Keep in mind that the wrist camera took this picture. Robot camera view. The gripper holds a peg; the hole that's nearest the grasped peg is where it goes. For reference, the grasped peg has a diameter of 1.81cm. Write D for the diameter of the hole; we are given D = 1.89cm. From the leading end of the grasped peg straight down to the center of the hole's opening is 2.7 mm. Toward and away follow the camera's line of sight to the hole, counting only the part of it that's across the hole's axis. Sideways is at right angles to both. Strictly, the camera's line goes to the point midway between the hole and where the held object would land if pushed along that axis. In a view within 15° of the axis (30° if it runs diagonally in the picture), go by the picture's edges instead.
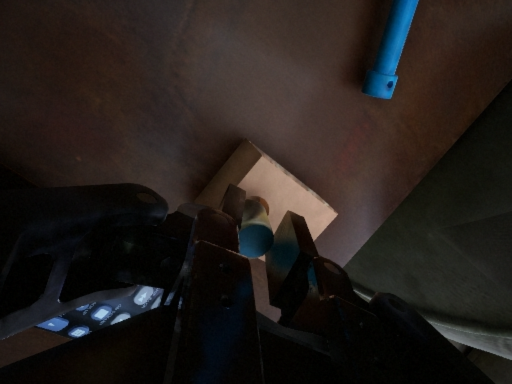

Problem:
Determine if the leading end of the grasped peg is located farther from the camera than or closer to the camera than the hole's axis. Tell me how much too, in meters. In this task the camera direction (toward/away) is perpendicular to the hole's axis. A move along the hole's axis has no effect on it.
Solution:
Closer, 0.0027 m
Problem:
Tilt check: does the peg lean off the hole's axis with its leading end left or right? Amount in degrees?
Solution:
Right, 11°
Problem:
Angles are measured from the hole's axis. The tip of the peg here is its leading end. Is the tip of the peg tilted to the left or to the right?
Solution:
The tip is tilted to the right.
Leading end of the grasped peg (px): (245, 215)
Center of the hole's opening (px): (249, 214)
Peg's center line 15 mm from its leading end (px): (250, 236)
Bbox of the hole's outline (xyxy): [229, 196, 269, 231]
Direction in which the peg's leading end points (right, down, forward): [-0.16, -0.50, 0.85]
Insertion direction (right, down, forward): [-0.36, -0.47, 0.81]
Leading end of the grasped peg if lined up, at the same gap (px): (252, 217)
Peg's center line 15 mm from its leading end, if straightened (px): (258, 235)
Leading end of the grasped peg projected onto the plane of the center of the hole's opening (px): (243, 212)
